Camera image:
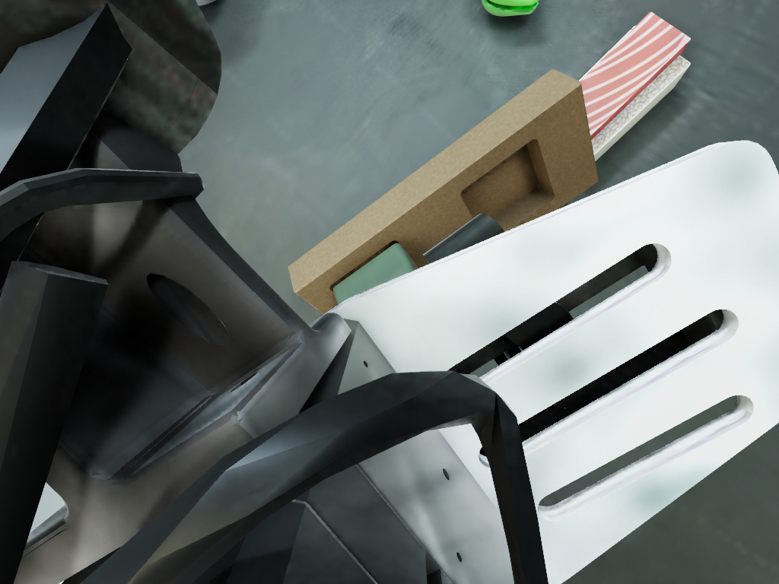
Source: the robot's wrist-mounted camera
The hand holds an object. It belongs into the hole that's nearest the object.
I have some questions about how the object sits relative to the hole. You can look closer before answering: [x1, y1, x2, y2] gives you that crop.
[290, 170, 490, 370]
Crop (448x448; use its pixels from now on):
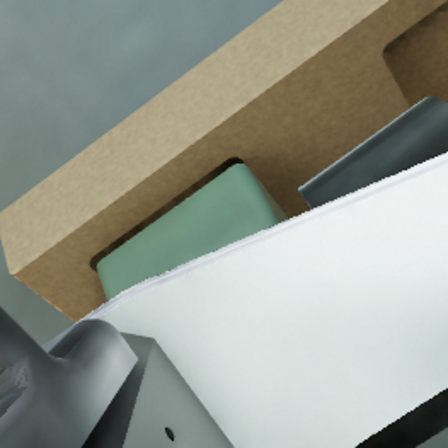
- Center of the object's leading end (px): [212, 261]
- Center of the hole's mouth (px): [207, 257]
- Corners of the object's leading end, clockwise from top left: [91, 265], [241, 157], [321, 257], [187, 348]
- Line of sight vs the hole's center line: 46°
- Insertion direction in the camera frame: [-0.32, -0.66, 0.68]
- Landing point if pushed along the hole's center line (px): [207, 251]
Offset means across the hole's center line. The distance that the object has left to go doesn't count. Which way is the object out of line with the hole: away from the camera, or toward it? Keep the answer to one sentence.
It is out of line toward the camera.
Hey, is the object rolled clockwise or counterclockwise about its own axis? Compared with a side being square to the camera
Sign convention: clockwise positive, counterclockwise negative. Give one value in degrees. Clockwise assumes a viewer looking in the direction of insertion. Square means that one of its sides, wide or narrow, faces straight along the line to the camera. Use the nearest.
-13
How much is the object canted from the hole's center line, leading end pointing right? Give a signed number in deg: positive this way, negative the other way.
0
